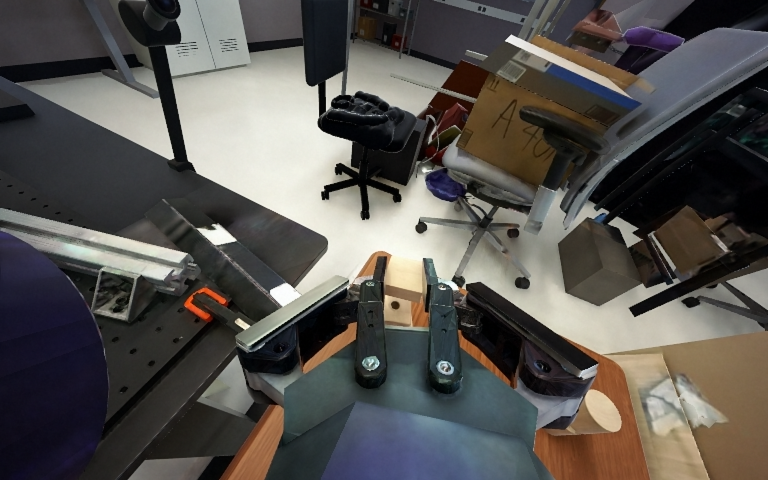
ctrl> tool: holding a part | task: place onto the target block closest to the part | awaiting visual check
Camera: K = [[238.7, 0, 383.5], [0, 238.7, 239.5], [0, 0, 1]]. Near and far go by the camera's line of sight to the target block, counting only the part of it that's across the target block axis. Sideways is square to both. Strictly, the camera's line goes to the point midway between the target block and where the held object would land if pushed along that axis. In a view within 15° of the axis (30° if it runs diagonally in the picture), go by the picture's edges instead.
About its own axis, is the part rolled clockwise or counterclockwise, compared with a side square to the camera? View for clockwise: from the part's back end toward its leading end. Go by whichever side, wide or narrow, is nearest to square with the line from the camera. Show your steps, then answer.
Across its leading end, its midline runs from (386, 279) to (423, 288)
Square to the camera, that would run from (386, 281) to (423, 285)
So it's rolled about 9° clockwise
Final answer: clockwise

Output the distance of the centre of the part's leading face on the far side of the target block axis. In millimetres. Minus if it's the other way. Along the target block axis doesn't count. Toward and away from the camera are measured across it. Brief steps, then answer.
Leading end at (404, 283), target block at (395, 305)
Gap along the axis ≈ 34.8 mm
Pushed straight on, it lands at (395, 303)
Its miss has a component of 1.5 px to the far side
Scale that way ≈ 1.0 px/mm
Offset = 1.5 / 1.0 = 1.5 mm
Final answer: 1.5

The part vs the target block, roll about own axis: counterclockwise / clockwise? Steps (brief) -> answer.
Across its leading end, its midline runs from (386, 279) to (423, 288)
Matched to the target block, that would run from (386, 282) to (423, 284)
So it's rolled about 12° clockwise
Final answer: clockwise

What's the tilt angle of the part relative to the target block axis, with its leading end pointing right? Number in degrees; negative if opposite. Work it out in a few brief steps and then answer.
Leading end at (404, 283)
10 mm back along its center line: (405, 276)
If it were straight, that would be at (407, 276)
The difference has a component of 2.6 px left
At about 1.32 px/mm, that's 2.6 / 1.32 = 2.0 mm
Its back end leans asin(2.0 / 10) = 12° that way, so its leading end points right
Final answer: 12

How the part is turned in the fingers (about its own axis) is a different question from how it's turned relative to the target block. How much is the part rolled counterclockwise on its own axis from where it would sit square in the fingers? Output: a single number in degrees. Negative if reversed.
-12

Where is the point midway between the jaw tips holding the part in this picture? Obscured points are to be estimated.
(404, 268)

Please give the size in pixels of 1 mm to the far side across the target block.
1.0
